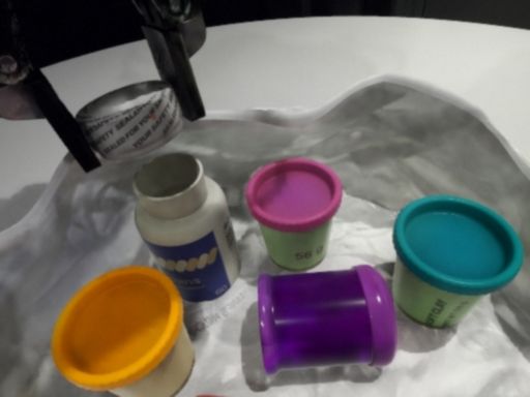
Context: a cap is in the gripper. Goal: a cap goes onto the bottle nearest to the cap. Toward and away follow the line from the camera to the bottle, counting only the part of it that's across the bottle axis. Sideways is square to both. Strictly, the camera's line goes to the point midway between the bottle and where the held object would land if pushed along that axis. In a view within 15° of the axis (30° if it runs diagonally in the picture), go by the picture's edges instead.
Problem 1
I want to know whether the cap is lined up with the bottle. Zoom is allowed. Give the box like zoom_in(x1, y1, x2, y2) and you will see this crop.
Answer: zoom_in(70, 60, 240, 230)
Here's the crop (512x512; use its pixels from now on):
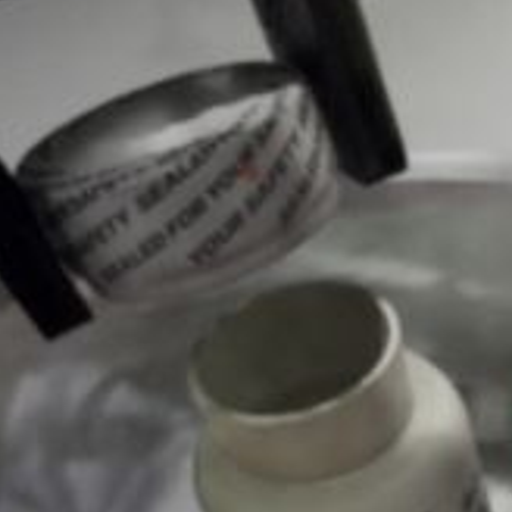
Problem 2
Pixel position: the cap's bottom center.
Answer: [216, 232]
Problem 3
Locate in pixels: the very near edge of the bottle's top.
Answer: [320, 410]
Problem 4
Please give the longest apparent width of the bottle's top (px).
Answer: 220 px
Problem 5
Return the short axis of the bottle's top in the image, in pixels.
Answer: 130 px
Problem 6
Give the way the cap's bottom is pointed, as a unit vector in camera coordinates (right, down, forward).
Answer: [0.22, 0.77, 0.60]
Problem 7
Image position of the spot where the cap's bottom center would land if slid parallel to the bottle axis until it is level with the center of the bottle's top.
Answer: [260, 335]
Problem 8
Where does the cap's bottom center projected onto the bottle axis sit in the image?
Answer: [251, 242]
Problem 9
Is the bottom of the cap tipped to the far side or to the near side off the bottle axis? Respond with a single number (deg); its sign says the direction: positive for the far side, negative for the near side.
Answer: -9
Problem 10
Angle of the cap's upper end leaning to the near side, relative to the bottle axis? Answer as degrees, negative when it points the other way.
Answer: -9
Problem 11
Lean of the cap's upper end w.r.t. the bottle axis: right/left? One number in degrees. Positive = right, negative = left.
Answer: -3
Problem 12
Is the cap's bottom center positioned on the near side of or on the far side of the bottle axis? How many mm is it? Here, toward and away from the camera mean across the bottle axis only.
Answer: Far side, 5.4 mm
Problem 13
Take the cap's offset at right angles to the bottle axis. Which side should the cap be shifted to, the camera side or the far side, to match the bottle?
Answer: The camera side, 5.4 mm.
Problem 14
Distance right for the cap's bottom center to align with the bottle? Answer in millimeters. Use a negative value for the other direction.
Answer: 4.0
